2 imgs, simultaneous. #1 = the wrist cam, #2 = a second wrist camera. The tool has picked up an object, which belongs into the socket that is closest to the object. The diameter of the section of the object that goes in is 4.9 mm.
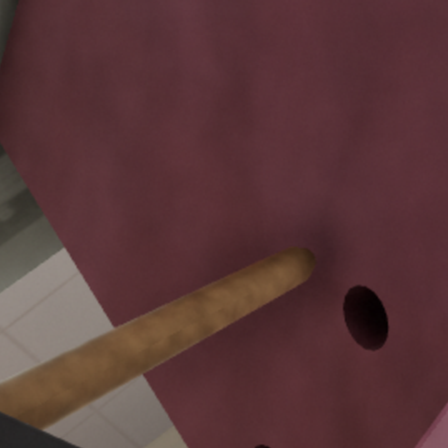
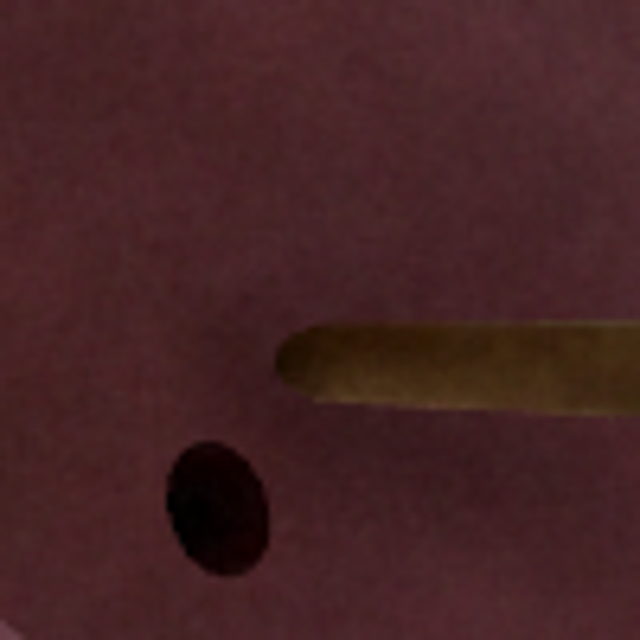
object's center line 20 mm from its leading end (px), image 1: (189, 319)
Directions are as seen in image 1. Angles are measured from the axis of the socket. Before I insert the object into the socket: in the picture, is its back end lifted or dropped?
Dropped
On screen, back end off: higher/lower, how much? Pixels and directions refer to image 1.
Lower, 7°
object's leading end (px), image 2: (293, 361)
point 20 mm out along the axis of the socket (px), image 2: (523, 398)
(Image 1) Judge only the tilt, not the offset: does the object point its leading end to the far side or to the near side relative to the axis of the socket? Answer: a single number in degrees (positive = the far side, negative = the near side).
16
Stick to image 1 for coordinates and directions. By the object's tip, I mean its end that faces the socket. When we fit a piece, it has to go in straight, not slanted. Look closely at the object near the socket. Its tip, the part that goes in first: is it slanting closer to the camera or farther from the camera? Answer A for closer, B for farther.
B
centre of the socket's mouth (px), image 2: (219, 509)
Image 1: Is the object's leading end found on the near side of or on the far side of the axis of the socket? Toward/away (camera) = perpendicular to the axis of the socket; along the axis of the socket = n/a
far side
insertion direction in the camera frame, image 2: [-0.80, 0.34, 0.49]
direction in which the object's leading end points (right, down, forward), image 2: [-0.83, 0.05, 0.56]
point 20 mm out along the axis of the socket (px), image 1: (208, 371)
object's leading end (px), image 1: (305, 259)
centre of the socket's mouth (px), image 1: (365, 317)
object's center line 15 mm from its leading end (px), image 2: (518, 366)
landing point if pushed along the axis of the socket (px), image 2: (269, 370)
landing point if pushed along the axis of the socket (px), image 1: (318, 256)
